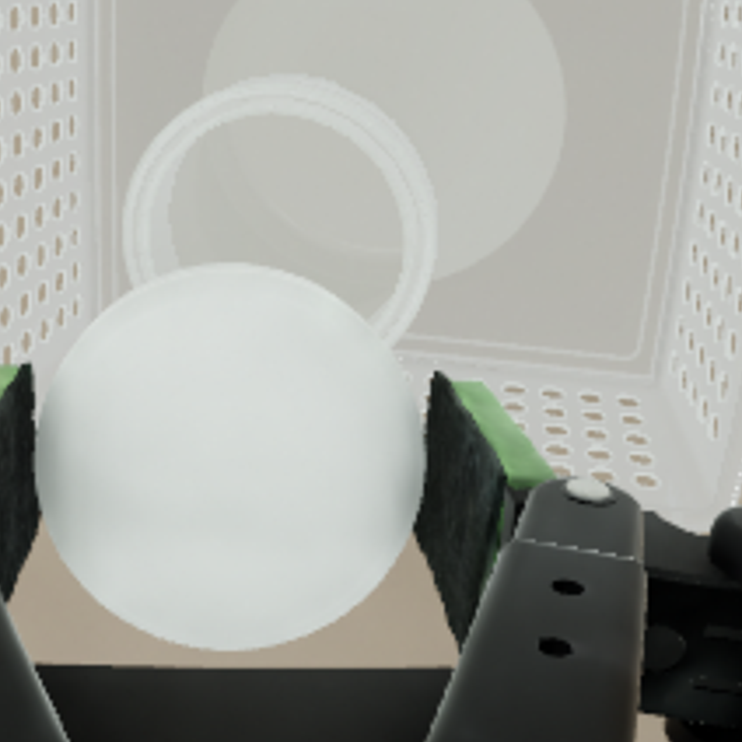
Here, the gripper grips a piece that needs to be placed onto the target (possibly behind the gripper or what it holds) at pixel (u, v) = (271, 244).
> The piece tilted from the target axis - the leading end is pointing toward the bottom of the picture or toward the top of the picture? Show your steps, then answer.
Leading end at (229, 447)
10 mm back along its center line: (229, 466)
If it were straight, that would be at (212, 479)
The difference has a component of 12.8 px toward the top of the picture
At about 6.63 px/mm, that's 12.8 / 6.63 = 1.9 mm
Its back end leans asin(1.9 / 10) = 11° that way, so its leading end points toward the bottom of the picture
Answer: down
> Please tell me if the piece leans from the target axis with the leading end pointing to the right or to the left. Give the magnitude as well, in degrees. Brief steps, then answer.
Leading end at (229, 447)
10 mm back along its center line: (229, 466)
If it were straight, that would be at (212, 479)
The difference has a component of 17.6 px to the right
At about 7.23 px/mm, that's 17.6 / 7.23 = 2.4 mm
Its back end leans asin(2.4 / 10) = 14° that way, so its leading end points to the left
Answer: 14 degrees left
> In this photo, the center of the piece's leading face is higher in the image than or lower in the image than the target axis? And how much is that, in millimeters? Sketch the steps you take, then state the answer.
Leading end at (229, 447), target at (271, 244)
Gap along the axis ≈ 9.8 mm
Pushed straight on, it lands at (244, 419)
Its miss has a component of 176.9 px toward the bottom of the picture
Scale that way ≈ 6.45 px/mm
Offset = 176.9 / 6.45 = 27.4 mm
Answer: 27.4 mm lower
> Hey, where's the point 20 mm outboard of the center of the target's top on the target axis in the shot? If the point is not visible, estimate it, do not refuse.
(239, 284)
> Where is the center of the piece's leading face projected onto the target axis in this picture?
(257, 262)
